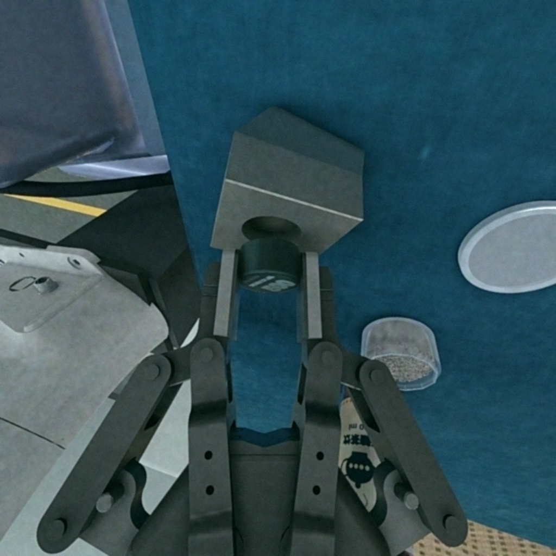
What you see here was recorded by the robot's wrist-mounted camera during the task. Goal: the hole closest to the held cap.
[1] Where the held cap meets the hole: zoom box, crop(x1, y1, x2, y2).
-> crop(210, 180, 330, 300)
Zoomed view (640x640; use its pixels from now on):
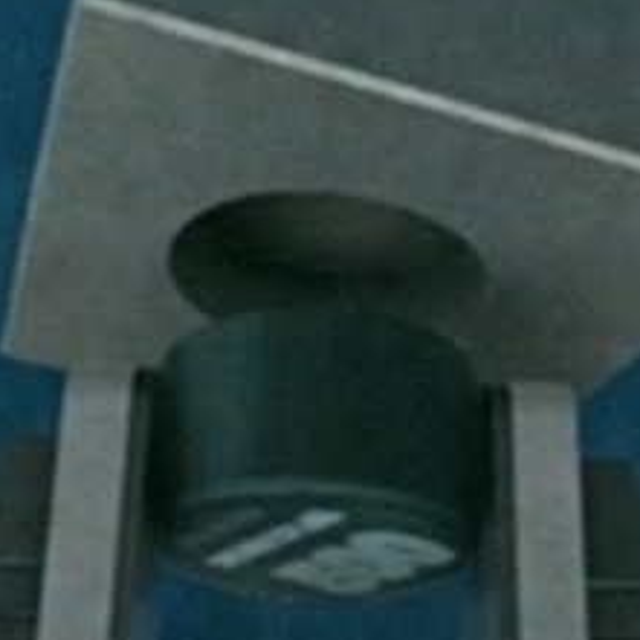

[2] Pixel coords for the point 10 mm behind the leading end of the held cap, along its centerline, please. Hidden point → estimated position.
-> (316, 491)

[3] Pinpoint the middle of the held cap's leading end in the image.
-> (320, 383)

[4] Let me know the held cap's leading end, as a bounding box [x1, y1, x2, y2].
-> [158, 305, 481, 447]

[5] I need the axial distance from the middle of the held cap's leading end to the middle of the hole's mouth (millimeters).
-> 9.9

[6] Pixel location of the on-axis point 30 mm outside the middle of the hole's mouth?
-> (293, 604)

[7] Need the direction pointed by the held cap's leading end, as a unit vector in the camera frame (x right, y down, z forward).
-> [0.02, -0.94, 0.34]

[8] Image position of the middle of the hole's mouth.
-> (329, 283)

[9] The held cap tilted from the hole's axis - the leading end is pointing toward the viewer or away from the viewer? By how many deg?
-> 0°

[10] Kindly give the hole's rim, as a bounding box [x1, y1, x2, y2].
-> [168, 190, 491, 357]

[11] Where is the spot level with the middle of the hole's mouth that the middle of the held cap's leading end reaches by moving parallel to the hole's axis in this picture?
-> (331, 283)

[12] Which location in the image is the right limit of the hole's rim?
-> (490, 302)

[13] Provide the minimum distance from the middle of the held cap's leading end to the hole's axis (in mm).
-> 0.2

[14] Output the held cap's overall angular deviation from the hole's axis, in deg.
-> 4
